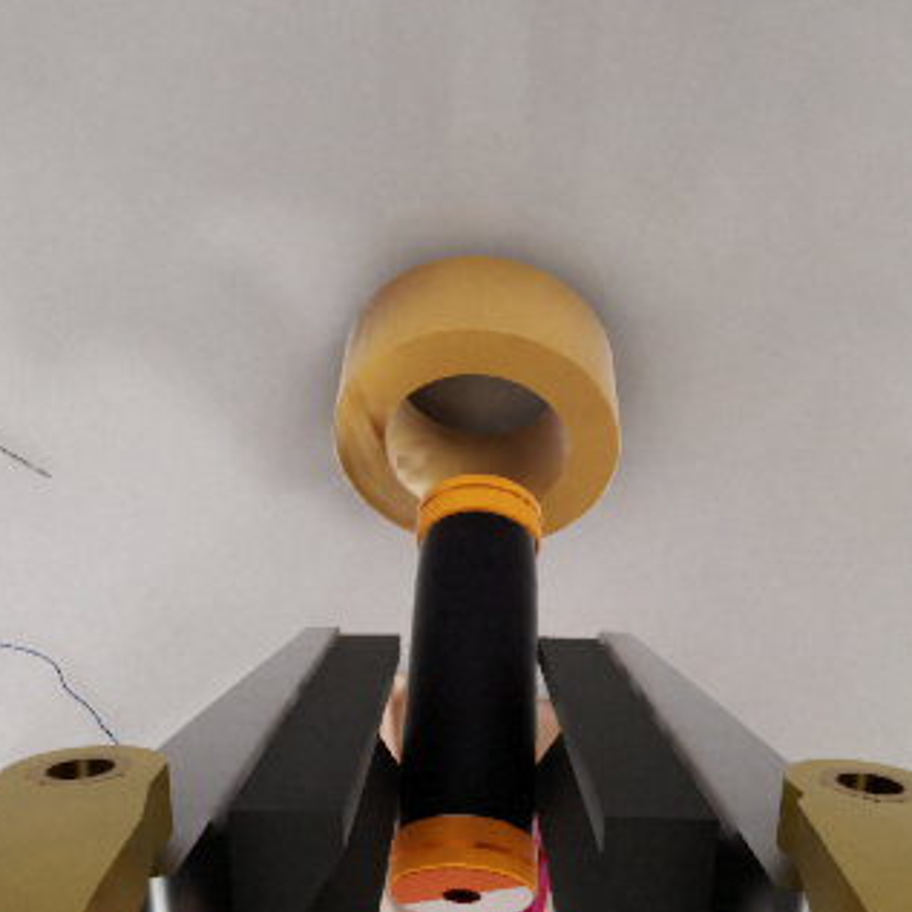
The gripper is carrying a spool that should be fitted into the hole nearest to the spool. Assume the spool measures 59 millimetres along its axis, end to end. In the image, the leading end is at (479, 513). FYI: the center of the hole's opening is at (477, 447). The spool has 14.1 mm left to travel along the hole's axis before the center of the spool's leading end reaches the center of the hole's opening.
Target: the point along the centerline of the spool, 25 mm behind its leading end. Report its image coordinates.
(473, 656)
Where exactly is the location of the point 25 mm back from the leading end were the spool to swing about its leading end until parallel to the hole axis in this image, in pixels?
(474, 647)
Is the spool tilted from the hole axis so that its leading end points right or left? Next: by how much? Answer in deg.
0°
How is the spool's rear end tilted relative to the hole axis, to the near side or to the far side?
far side
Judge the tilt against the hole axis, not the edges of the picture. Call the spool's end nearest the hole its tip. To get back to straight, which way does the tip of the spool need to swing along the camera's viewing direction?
Away from the camera
